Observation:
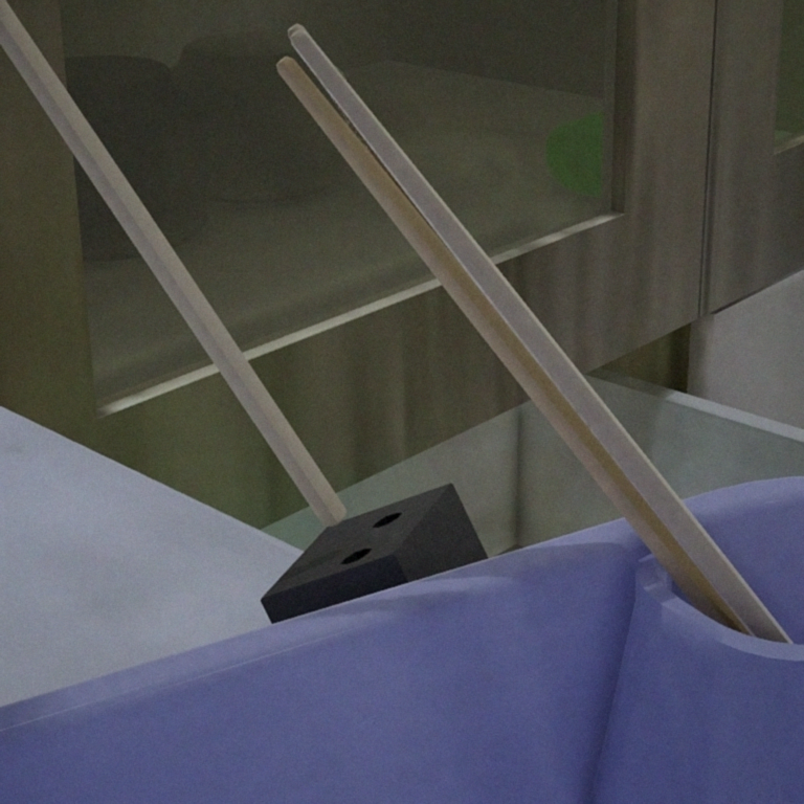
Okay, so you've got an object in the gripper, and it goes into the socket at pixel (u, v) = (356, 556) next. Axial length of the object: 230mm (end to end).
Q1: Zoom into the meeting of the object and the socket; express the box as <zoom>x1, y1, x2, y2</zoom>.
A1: <zoom>260, 370, 480, 590</zoom>
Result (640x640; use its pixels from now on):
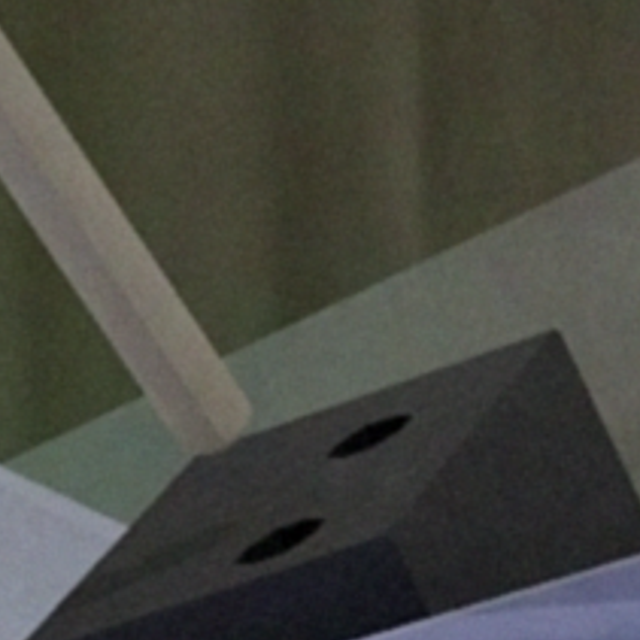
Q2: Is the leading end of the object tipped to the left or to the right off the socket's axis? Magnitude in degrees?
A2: right, 7°
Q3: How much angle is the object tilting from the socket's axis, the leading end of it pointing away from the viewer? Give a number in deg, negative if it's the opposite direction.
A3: 10
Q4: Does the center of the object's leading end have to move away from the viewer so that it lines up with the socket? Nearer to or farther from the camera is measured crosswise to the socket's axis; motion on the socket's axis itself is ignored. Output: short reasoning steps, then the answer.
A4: Leading end at (223, 436), socket at (280, 541)
Gap along the axis ≈ 7.3 mm
Pushed straight in, it lands at (263, 517)
Its miss has a component of 29.1 px away from the viewer
Scale that way ≈ 3.06 px/mm
Offset = 29.1 / 3.06 = 9.5 mm
=> no
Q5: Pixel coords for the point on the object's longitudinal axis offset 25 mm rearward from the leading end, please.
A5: (56, 187)
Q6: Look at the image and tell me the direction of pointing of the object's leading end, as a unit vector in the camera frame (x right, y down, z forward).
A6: [0.50, 0.79, 0.35]
